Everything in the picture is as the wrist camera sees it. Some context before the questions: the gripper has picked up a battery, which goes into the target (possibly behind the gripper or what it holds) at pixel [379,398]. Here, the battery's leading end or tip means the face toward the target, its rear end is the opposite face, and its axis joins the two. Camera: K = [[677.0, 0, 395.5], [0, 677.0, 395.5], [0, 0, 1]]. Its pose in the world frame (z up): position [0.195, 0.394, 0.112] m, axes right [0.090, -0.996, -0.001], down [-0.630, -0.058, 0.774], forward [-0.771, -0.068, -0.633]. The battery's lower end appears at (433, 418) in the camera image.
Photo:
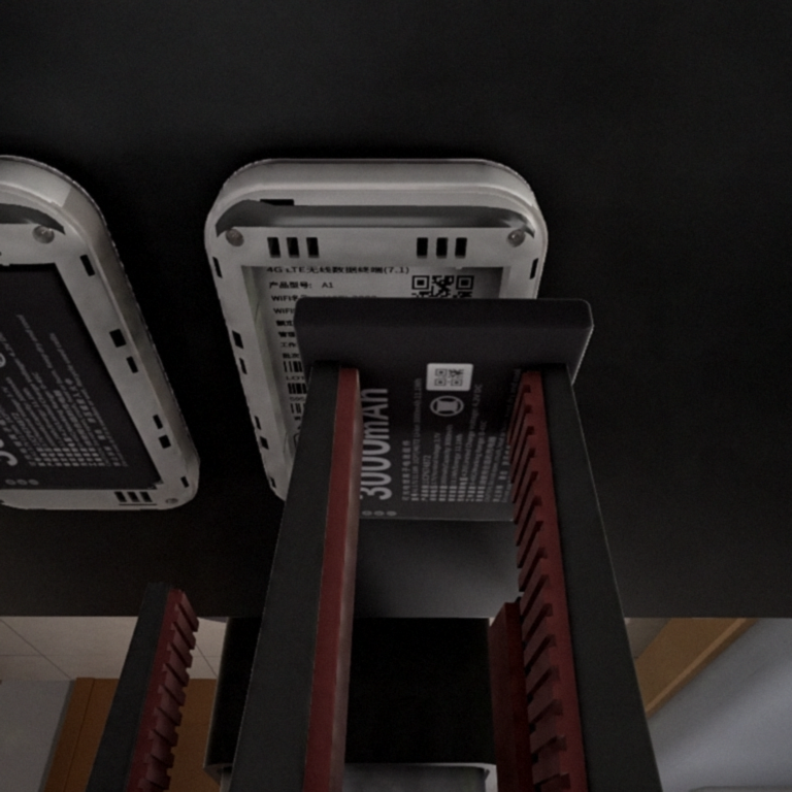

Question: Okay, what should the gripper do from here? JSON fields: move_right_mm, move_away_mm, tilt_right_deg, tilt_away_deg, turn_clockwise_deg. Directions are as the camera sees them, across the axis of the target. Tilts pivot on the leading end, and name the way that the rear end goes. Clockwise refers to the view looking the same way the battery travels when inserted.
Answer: {"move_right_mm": -11.8, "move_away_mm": 5.4, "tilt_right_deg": 1, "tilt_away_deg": -5, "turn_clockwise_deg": 1}
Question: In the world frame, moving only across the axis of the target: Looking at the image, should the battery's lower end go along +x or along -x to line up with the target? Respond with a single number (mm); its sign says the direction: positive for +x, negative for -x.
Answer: -6.6
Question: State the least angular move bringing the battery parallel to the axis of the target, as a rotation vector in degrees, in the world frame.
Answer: [1, 6, 0]
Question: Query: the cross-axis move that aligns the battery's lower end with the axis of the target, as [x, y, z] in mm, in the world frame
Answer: [-6.6, 11.1, 0.0]
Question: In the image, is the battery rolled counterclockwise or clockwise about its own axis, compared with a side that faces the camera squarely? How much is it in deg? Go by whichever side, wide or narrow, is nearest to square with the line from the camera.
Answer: 2 degrees clockwise
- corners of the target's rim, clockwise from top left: (238, 262), (513, 263), (474, 490), (289, 489)
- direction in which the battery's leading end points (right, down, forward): [0.02, -0.83, 0.56]
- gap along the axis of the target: 9.7 mm
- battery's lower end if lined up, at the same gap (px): (378, 433)
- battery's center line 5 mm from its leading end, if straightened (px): (434, 437)
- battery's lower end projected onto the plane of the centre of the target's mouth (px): (432, 383)
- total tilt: 6 degrees
